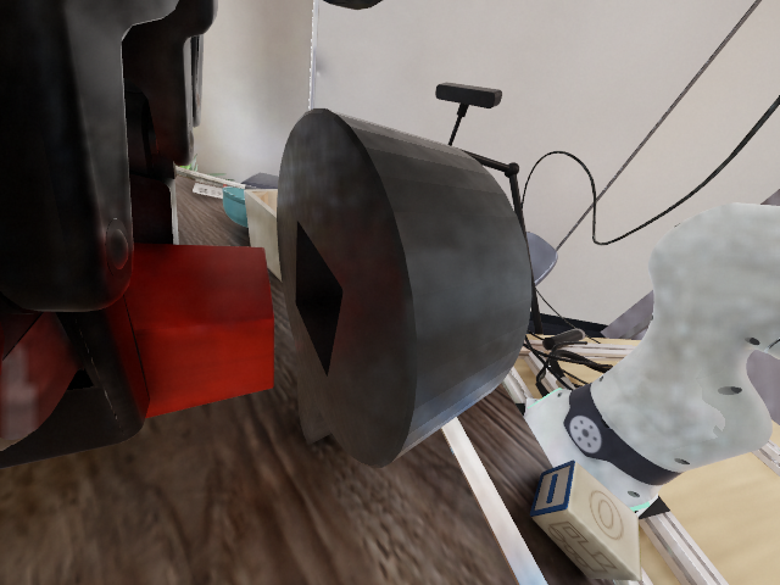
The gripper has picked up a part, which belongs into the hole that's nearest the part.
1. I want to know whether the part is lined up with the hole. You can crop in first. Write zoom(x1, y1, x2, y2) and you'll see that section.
zoom(50, 150, 350, 450)
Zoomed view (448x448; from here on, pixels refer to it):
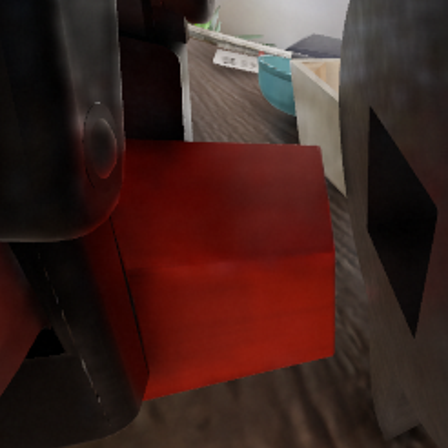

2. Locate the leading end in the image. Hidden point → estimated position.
[328, 248]

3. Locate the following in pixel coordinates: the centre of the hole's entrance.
[392, 222]

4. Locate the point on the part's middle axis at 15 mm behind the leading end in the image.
[229, 258]

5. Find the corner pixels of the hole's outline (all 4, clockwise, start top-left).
[369, 102], [438, 209], [414, 340], [366, 229]

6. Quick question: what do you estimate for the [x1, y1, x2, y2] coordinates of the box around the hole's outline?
[366, 102, 438, 340]

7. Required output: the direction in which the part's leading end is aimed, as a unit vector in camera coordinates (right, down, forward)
[0.86, -0.06, 0.51]

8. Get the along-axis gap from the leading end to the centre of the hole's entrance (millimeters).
12

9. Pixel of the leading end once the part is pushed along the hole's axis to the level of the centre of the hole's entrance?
[391, 236]

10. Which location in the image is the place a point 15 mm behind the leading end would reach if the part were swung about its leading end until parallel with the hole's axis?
[230, 268]

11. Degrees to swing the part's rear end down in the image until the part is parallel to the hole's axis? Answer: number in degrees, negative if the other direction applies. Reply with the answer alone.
6

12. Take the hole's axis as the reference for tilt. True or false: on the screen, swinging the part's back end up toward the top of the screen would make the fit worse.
True

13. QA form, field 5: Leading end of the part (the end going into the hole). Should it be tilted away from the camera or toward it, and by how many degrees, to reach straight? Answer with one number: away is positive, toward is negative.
3°

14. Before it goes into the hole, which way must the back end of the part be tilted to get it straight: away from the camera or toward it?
The back end must be tilted 3° toward the camera.
